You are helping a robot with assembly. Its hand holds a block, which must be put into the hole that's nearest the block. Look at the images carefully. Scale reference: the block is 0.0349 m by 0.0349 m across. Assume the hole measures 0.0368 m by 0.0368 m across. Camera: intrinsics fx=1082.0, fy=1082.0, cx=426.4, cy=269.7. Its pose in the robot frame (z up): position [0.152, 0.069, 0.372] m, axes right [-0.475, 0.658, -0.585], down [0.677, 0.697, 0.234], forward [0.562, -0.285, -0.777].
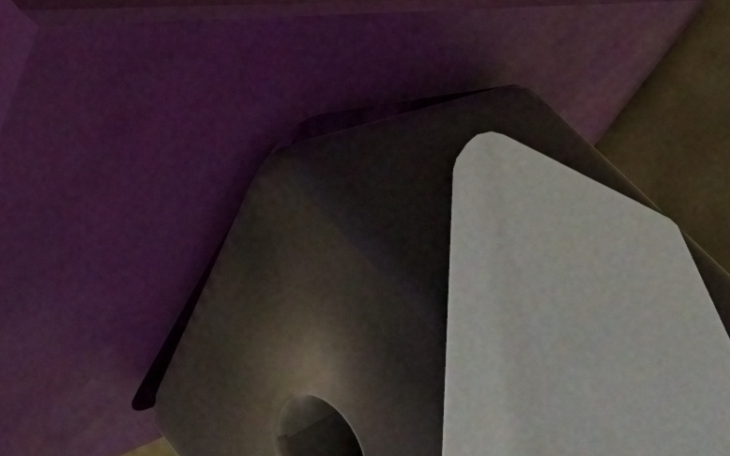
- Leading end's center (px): (331,237)
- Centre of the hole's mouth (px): (335,243)
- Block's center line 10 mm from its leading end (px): (400,313)
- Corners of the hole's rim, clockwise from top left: (289,118), (532,81), (364,320), (120,420)
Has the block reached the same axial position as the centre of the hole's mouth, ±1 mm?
Yes
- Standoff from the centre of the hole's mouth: 1.0 mm
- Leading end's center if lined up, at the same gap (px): (342,250)
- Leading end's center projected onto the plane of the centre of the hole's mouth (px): (324,230)
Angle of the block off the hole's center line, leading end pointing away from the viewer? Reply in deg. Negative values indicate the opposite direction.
1
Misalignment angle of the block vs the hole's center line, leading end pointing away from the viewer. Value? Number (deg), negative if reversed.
1
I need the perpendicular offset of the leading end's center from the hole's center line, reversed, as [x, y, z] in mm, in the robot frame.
[2.8, 0.0, -3.4]
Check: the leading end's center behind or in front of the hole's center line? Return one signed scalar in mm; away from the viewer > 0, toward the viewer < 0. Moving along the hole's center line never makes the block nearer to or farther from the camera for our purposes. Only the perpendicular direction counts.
-4.4
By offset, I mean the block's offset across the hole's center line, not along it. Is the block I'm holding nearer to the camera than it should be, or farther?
It's nearer than it should be.
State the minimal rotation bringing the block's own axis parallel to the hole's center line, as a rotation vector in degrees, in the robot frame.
[-1, 0, 0]
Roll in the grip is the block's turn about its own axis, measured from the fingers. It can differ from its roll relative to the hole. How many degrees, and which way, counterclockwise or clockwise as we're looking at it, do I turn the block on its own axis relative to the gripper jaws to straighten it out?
5 degrees clockwise
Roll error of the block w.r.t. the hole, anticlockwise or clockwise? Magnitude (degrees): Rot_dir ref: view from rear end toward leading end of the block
6° anticlockwise
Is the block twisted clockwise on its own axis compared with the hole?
No
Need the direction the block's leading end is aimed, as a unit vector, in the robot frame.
[0.01, -1.00, -0.01]
